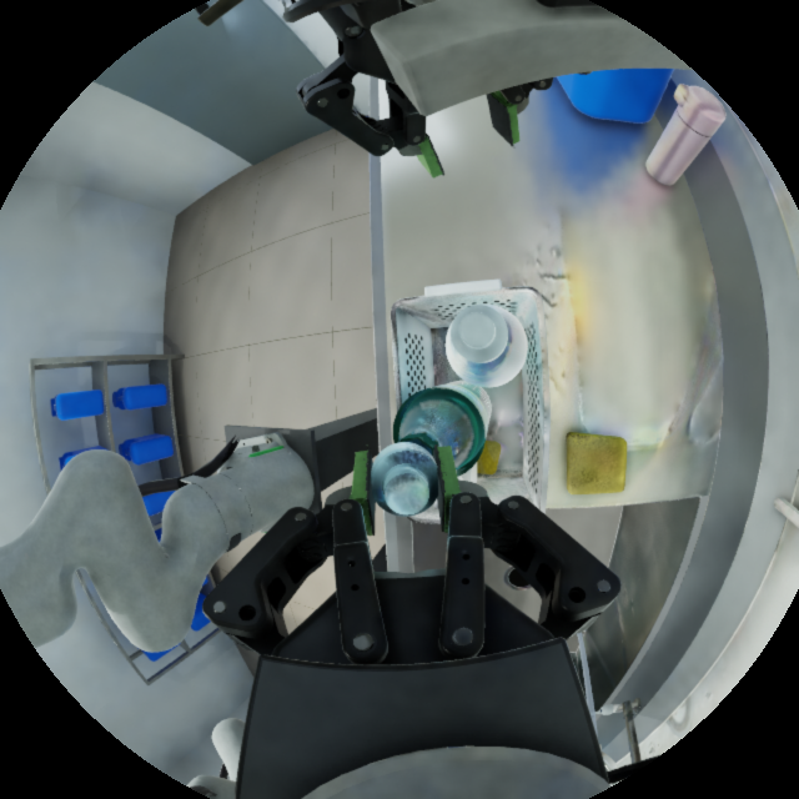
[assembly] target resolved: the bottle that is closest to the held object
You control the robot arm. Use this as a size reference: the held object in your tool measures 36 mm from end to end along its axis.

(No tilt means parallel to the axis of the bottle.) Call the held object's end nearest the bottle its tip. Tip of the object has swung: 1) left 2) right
1

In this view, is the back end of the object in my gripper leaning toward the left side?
No

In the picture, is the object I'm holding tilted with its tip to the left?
Yes

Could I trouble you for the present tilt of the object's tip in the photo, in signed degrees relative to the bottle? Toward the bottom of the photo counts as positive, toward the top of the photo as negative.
+5°

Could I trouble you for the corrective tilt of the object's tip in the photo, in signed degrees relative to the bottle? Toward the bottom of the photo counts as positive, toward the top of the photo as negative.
-5°

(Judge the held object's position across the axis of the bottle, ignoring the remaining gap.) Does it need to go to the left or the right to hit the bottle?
left
